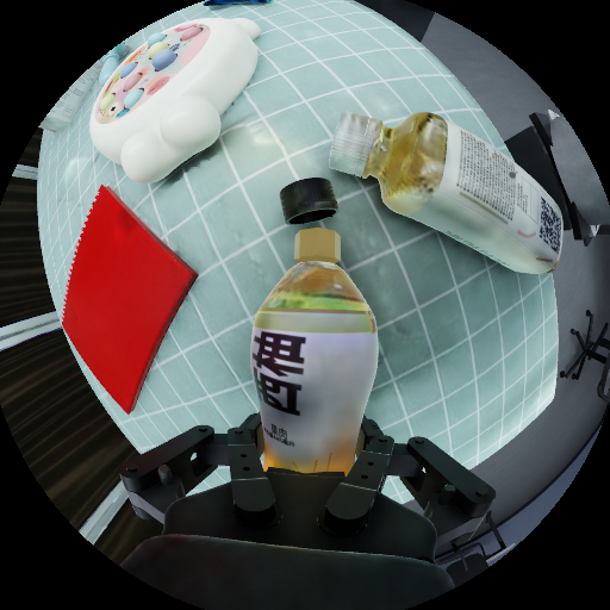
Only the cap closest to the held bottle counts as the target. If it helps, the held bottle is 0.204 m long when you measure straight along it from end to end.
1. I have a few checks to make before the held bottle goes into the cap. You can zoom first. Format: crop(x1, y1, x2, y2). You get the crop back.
crop(200, 150, 430, 380)
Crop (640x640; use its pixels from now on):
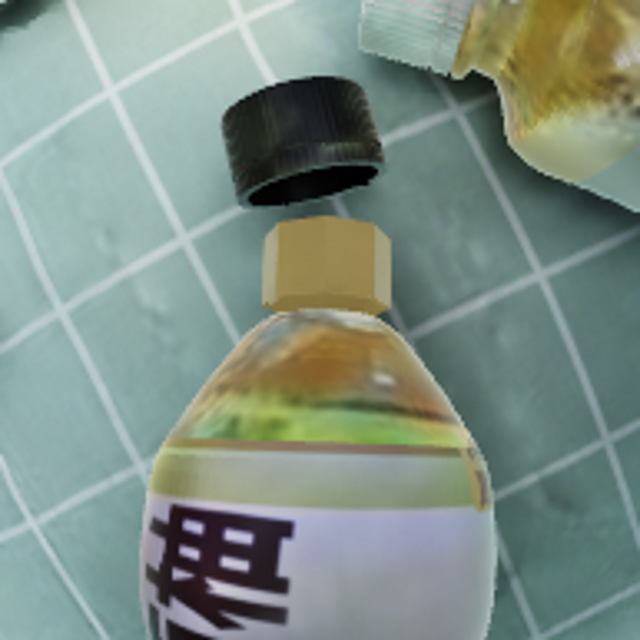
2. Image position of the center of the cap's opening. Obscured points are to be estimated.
(312, 186)
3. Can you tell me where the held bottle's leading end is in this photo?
(327, 238)
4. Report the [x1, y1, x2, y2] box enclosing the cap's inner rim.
[247, 164, 378, 206]
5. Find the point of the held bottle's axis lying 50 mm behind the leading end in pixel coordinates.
(320, 488)
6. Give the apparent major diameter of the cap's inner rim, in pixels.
134 px
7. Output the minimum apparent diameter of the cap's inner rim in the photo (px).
29 px
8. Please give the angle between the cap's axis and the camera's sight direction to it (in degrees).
77°
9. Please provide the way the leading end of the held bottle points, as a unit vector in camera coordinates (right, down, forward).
[0.03, -1.00, 0.03]
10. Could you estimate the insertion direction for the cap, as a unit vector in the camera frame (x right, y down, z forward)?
[-0.23, -0.96, -0.16]
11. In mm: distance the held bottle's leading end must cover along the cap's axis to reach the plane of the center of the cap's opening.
10.7 mm
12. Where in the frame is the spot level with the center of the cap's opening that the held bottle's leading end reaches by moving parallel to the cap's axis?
(315, 188)
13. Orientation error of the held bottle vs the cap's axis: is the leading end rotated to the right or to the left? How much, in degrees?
right, 14°
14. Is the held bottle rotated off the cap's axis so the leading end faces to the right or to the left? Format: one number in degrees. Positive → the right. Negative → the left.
14
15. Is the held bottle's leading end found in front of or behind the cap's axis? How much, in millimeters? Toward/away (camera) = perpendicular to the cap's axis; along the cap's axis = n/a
Unclear from this view: somewhere between 1.0 mm in front and 13.0 mm behind. I'd look again from closer, or from another side.
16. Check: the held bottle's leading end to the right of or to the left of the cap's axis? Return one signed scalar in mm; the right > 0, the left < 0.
0.3
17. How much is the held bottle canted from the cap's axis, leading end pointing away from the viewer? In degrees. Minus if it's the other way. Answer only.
12
